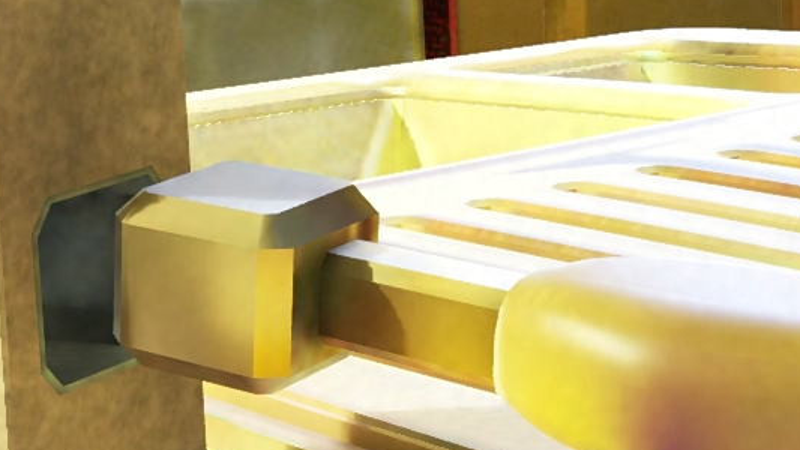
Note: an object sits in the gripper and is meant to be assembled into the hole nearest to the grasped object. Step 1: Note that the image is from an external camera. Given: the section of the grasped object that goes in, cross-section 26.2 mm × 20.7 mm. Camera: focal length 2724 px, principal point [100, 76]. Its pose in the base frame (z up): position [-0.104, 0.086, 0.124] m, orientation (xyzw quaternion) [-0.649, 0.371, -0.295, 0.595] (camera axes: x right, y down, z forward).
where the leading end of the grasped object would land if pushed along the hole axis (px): [104, 252]
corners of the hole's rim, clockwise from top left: [35, 208], [162, 169], [172, 342], [47, 393]
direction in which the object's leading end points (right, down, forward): [-0.83, -0.12, 0.54]
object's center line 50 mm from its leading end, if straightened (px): [560, 280]

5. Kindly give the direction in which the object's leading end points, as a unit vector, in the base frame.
[0.00, 0.99, 0.11]
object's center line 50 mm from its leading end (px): [558, 330]

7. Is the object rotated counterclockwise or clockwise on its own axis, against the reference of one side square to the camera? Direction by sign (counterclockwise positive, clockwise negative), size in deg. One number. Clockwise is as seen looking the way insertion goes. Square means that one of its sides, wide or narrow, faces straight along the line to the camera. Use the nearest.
18
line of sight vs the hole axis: 57°

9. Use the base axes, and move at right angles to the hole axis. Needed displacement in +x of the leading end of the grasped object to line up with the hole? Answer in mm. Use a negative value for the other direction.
0.0
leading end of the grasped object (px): [161, 255]

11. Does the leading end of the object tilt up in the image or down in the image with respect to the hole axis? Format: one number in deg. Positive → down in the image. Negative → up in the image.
-6

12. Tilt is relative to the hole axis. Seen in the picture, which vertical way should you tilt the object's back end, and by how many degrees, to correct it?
Up, 6°
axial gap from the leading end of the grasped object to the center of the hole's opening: 7.8 mm
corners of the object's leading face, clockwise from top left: [107, 202], [214, 165], [210, 305], [105, 350]
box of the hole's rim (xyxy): [35, 169, 172, 393]

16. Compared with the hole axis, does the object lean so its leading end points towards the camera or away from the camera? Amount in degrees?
towards, 1°

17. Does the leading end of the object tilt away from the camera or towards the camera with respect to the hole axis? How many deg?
towards, 1°
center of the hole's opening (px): [106, 278]

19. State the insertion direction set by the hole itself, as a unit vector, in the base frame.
[0.00, 1.00, 0.00]
